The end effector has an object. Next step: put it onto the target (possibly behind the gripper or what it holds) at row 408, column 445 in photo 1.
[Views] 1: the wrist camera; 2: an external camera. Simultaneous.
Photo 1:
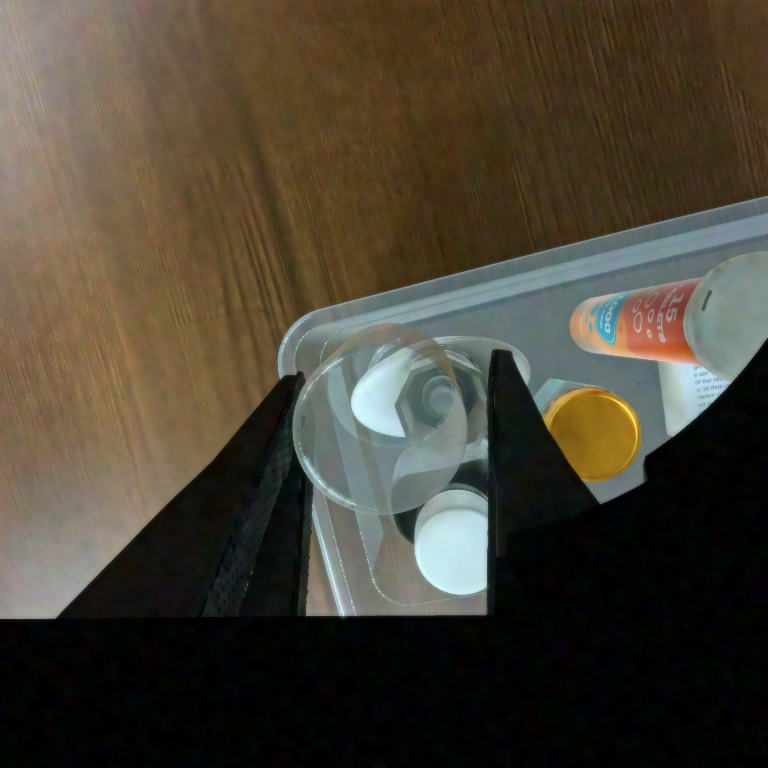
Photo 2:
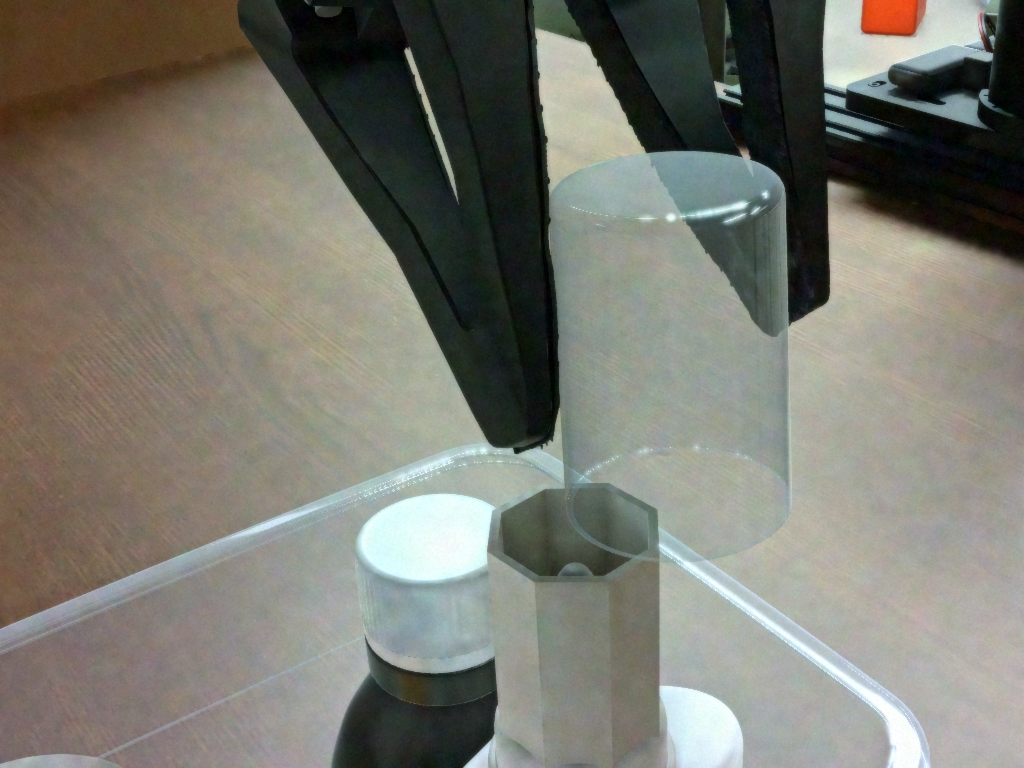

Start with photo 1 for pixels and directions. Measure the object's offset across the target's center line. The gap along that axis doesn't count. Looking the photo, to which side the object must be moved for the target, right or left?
Right
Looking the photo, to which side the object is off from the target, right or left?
Left
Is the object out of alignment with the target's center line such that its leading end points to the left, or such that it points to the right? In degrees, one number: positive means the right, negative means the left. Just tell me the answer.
-1
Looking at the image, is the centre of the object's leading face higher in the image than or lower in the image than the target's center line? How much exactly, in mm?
5.9 mm higher
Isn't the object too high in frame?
Yes
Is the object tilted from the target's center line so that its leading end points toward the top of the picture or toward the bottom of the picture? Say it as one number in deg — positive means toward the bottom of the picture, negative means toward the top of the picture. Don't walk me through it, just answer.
-4
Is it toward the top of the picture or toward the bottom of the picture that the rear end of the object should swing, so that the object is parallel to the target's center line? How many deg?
4° up
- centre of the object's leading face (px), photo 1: [391, 386]
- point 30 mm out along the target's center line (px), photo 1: [451, 428]
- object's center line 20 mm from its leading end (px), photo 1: [386, 402]
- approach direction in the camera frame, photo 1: [0.07, -0.09, 0.99]
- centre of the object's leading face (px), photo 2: [677, 500]
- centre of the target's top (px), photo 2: [573, 530]
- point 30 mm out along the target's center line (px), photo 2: [566, 344]
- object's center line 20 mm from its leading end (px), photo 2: [672, 373]
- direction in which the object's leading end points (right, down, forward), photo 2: [0.09, 0.90, 0.44]
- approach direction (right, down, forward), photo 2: [0.05, 0.87, 0.49]
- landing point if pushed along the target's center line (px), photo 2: [677, 527]
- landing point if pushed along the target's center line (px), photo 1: [392, 385]
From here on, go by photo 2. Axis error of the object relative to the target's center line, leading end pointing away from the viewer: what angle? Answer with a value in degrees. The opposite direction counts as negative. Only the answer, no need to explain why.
-3
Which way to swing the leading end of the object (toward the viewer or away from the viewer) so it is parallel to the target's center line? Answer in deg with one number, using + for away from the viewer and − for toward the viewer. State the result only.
+3
